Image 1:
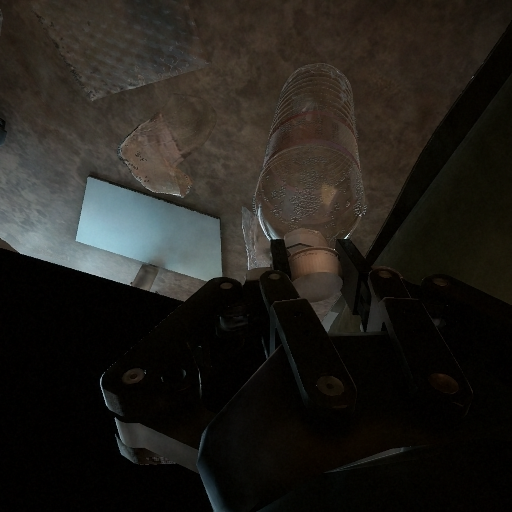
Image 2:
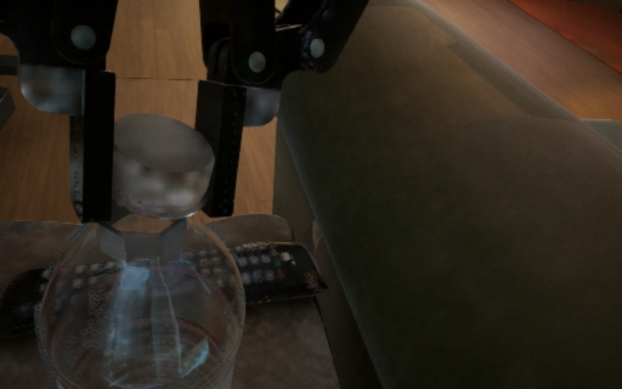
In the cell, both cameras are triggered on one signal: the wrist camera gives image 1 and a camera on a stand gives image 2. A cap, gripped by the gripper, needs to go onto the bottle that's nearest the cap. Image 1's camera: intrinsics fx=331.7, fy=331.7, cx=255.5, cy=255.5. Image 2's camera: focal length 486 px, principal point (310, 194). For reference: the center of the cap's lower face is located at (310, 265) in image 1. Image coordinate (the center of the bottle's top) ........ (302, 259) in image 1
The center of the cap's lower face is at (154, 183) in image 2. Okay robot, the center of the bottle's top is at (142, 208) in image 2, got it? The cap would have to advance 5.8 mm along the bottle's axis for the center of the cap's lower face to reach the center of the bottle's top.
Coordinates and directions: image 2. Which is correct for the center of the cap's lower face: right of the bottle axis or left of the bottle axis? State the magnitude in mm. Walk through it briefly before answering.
Leading end at (154, 183), bottle at (142, 208)
Gap along the axis ≈ 5.8 mm
Pushed straight on, it lands at (155, 198)
Its miss has a component of 13.5 px right
Scale that way ≈ 3.72 px/mm
Offset = 13.5 / 3.72 = 3.6 mm
Answer: Right, 3.6 mm
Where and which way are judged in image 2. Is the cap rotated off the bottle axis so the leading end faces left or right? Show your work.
Leading end at (154, 183)
10 mm back along its center line: (163, 154)
If it were straight, that would be at (153, 154)
The difference has a component of 9.8 px right
At about 3.9 px/mm, that's 9.8 / 3.9 = 2.5 mm
Its back end leans asin(2.5 / 10) = 14° that way, so its leading end points left
Answer: Left
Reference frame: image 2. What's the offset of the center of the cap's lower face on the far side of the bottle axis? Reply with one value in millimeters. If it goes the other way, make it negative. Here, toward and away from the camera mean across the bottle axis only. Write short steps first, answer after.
Image 2: leading end at (154, 183), bottle at (142, 208)
Image 1: leading end at (310, 265), bottle at (302, 259)
Let g be the gap along the axis, d the offset away from image 2's camera, and s the offset to the right in image 2
s ≈ 3.6 mm
In image 2 it looks 6.8 mm out along the axis: 0.75 g + 0.66 d - 0.01 s = 6.8
In image 1 it looks 2.4 mm out along the axis: 0.75 g - 0.65 d + 0.14 s = 2.4
Solving: g = 5.8 mm, d = 3.8 mm
Answer: 3.8
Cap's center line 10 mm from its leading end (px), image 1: (314, 281)
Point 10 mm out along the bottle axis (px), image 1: (300, 274)
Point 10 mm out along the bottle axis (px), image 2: (140, 180)
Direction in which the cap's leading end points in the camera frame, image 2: [-0.40, 0.75, 0.53]
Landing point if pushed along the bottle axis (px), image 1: (311, 256)
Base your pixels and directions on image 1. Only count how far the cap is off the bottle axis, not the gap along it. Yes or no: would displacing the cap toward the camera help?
No
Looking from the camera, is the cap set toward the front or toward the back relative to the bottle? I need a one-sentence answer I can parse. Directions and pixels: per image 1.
It is set toward the front.
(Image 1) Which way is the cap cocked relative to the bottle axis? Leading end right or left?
Left
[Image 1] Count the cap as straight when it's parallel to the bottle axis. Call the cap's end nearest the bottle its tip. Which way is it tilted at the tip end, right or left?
left
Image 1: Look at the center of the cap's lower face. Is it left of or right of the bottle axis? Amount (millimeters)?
Right, 4.4 mm
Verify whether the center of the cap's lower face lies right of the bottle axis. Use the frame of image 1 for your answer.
Yes
